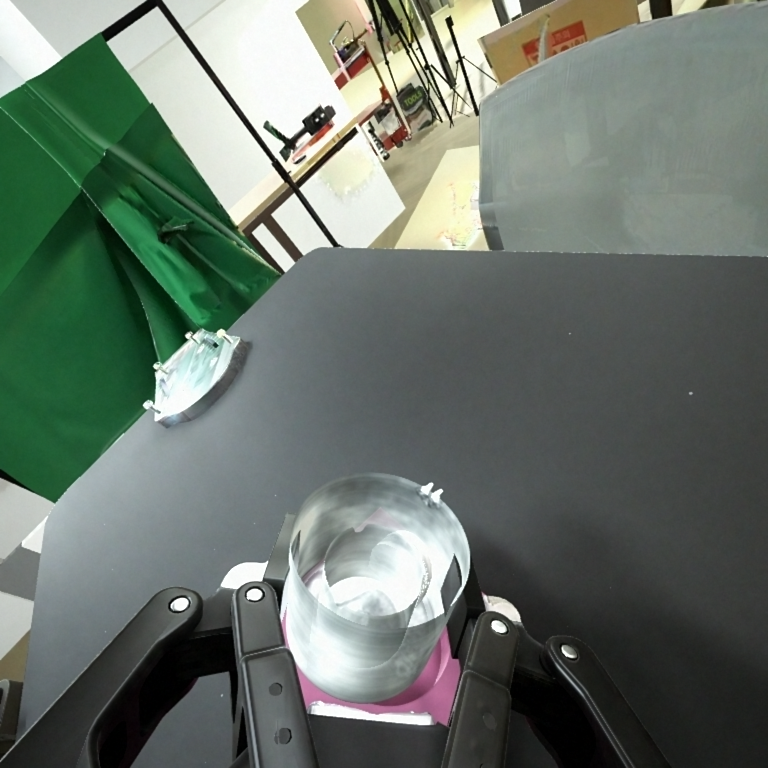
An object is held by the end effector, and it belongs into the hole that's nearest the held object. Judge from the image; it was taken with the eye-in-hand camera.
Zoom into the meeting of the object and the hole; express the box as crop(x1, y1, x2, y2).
crop(140, 358, 550, 768)
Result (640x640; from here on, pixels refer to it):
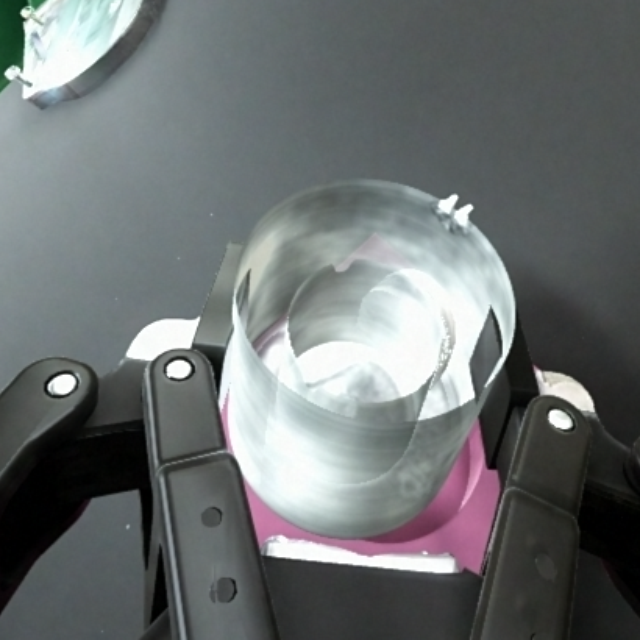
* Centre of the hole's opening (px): (384, 415)
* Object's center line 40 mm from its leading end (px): (370, 306)
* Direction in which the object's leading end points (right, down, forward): [-0.16, 0.84, 0.52]
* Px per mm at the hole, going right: 3.6
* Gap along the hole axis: 23.5 mm
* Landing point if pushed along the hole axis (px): (336, 442)

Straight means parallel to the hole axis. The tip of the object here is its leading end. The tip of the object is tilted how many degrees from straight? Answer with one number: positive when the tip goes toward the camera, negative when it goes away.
+7°

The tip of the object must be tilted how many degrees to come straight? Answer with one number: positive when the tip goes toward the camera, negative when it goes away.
-7°

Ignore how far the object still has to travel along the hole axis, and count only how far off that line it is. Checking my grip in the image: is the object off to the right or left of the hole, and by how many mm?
Left, 10.4 mm

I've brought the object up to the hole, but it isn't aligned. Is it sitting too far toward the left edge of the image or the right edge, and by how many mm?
The left edge, 10.4 mm

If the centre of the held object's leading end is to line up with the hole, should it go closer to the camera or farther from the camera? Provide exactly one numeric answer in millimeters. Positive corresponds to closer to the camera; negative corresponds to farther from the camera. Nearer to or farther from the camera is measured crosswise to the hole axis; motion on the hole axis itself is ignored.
-10.9

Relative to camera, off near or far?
Near
